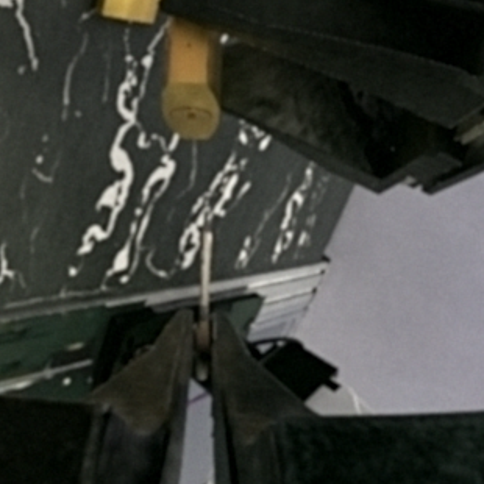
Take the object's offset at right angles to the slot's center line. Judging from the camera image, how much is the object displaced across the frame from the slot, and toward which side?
6.0 mm toward the right

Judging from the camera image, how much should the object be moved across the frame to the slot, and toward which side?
6.0 mm toward the left

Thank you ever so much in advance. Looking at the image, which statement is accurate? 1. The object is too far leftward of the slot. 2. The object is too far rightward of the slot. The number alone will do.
2

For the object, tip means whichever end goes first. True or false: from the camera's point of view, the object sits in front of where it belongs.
True

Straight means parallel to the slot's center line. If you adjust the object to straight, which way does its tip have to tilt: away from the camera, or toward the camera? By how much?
Away from the camera, 7.1 degrees

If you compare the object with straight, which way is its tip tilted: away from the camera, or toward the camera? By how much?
Toward the camera, 7.1 degrees
